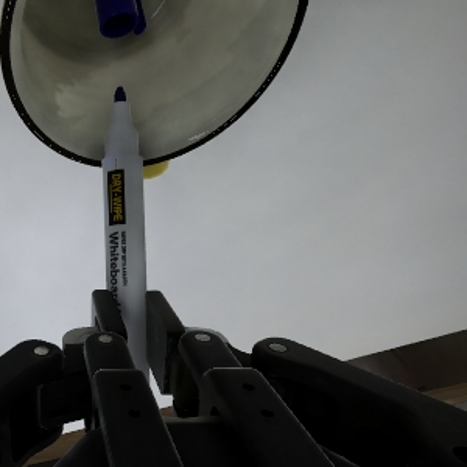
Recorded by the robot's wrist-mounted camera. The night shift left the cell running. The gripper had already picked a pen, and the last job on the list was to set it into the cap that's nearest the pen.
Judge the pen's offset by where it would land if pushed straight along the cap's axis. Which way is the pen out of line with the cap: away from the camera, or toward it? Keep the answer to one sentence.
It is out of line toward the camera.
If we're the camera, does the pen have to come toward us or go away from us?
away from us
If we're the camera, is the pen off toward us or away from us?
toward us
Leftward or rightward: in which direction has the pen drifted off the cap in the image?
Leftward
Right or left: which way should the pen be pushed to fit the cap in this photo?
It should be pushed to the right.
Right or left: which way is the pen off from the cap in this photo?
It's off to the left.
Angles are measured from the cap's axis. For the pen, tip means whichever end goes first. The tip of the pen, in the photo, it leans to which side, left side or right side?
right
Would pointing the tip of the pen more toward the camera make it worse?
Yes
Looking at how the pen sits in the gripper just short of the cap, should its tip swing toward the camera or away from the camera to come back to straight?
Its tip should swing 3° away from the camera.
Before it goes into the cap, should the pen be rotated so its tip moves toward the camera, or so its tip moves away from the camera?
It should be rotated so its tip moves away from the camera.
